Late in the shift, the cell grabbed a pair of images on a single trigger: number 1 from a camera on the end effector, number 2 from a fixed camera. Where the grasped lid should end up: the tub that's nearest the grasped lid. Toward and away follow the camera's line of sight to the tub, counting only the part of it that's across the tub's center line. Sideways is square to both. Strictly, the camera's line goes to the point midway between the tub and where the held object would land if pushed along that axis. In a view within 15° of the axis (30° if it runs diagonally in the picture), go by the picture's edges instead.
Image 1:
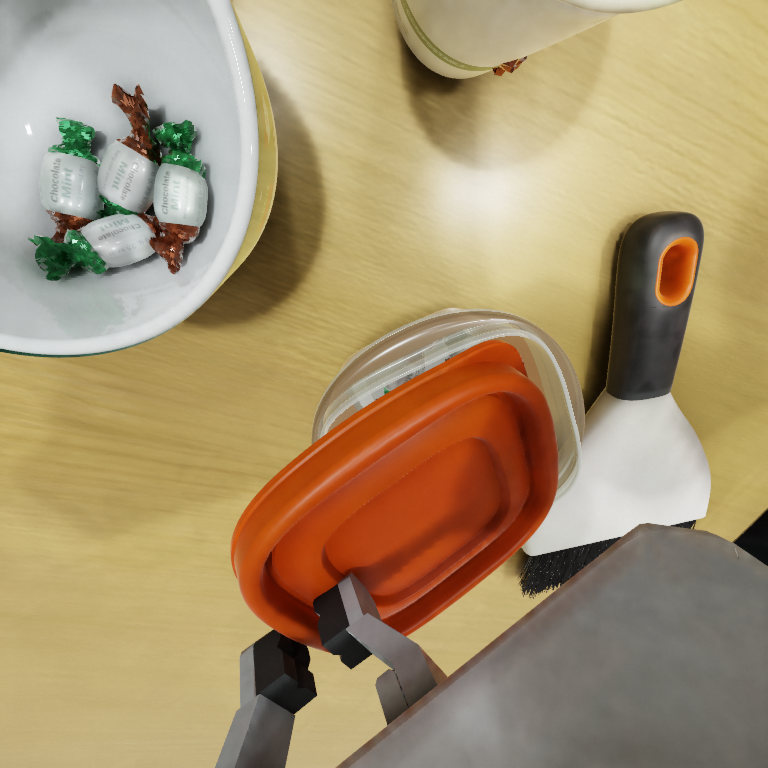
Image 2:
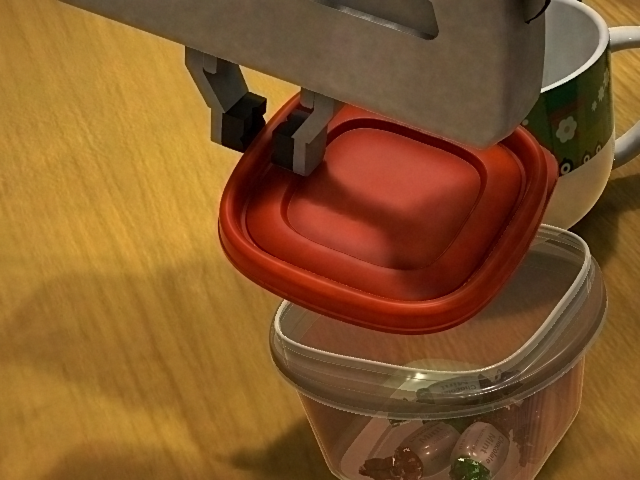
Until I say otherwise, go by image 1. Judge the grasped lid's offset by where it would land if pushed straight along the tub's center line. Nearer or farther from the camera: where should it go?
farther

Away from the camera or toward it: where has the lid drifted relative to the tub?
Toward it

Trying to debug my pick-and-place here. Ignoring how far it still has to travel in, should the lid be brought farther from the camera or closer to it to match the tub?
Farther

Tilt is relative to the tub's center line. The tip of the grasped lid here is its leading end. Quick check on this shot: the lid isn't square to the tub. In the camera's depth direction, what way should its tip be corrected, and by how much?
Away from the camera, 11°

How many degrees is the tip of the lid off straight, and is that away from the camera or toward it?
11°, toward the camera

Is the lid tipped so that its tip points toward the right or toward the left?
Its tip points toward the left.

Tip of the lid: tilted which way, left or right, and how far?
16° to the left

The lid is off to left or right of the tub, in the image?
Left

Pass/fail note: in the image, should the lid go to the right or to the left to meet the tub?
To the right
